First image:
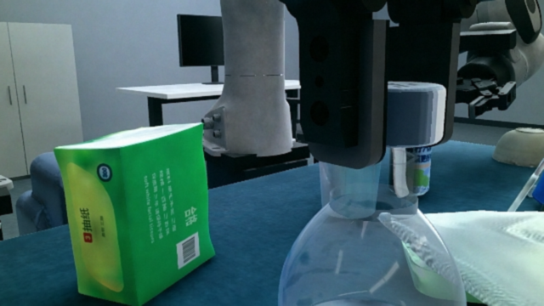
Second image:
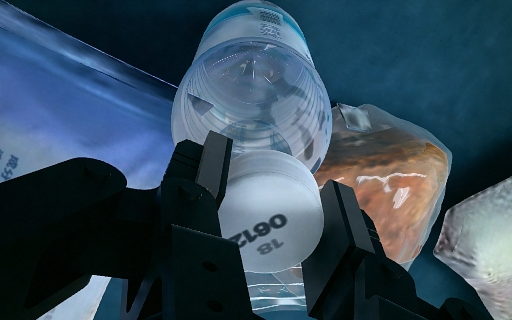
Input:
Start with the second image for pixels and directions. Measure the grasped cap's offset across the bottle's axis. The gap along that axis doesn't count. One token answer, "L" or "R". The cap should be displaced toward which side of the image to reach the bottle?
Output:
L
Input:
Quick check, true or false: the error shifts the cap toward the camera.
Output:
False
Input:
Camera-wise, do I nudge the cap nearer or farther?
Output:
nearer
